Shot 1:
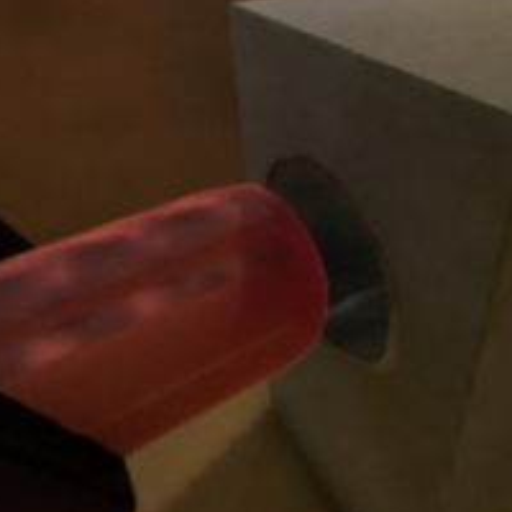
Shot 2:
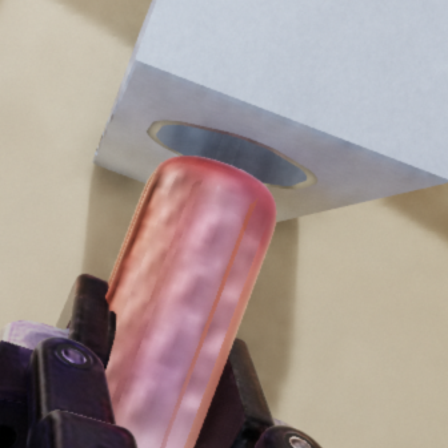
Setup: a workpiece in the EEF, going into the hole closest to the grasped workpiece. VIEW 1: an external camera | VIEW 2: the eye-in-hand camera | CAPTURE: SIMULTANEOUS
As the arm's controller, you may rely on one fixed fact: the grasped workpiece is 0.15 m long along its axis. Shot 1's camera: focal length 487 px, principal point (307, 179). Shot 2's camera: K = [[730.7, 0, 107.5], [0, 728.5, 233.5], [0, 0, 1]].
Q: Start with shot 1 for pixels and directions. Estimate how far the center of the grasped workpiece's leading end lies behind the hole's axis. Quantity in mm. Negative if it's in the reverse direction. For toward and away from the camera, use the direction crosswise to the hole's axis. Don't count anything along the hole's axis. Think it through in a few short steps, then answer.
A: Shot 1: leading end at (300, 251), hole at (322, 265)
Shot 2: leading end at (223, 167), hole at (229, 156)
Let g be the gap along the axis, d the offset away from shot 1's camera, and s the offset downward in shot 1
s ≈ -3.4 mm
In shot 1 it looks 2.3 mm out along the axis: 0.91 g + 0.42 d + 0.01 s = 2.3
In shot 2 it looks -0.4 mm across the axis (right is positive): -0.81 d + 0.58 s = -0.4
Solving: g = 3.5 mm, d = -1.9 mm
Final answer: -1.9
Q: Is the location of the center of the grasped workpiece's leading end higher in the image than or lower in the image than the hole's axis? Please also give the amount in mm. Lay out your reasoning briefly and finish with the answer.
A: Leading end at (300, 251), hole at (322, 265)
Gap along the axis ≈ 3.4 mm
Pushed straight in, it lands at (318, 244)
Its miss has a component of 21.0 px toward the top of the picture
Scale that way ≈ 6.15 px/mm
Offset = 21.0 / 6.15 = 3.4 mm
Final answer: 3.4 mm higher
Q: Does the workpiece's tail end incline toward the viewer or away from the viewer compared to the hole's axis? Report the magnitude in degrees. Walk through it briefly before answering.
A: If it were straight, the workpiece would be seen about 67° from end-on
It's seen about 68° from end-on
Its tail end leans 68 - 67 = 1° away from the viewer, so its leading end points toward the viewer
Final answer: 1° away
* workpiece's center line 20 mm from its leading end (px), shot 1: (180, 305)
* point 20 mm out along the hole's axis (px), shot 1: (210, 318)
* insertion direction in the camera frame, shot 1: [0.84, -0.31, 0.45]
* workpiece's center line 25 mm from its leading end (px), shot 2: (182, 276)
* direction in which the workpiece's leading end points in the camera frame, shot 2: [0.36, -0.93, 0.07]
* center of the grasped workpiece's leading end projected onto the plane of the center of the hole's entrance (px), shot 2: (229, 152)
